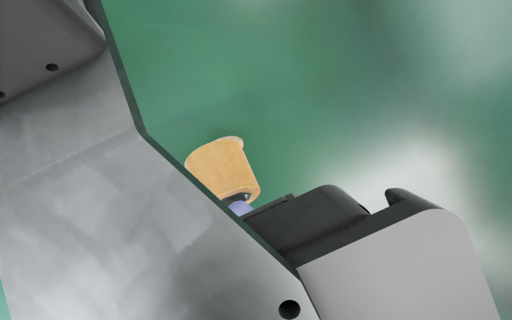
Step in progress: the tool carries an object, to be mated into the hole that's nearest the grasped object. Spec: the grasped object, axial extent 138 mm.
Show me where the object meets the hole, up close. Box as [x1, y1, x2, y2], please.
[180, 160, 280, 260]
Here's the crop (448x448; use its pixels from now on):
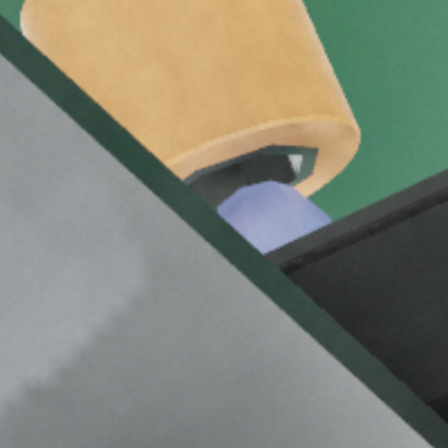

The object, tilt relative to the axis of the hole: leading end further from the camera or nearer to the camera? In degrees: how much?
Further, 13.7°

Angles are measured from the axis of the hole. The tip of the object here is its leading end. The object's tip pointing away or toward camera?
away

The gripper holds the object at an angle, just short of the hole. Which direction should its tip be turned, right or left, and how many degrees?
Left, 2.9 degrees

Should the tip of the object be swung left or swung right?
It should be swung left.

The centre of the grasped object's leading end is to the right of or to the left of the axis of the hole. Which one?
Right
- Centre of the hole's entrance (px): (230, 191)
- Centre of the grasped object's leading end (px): (256, 205)
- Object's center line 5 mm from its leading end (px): (267, 239)
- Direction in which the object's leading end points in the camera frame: [-0.31, -0.72, 0.61]
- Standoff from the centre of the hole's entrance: 3.4 mm
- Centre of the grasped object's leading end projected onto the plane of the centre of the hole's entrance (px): (246, 180)
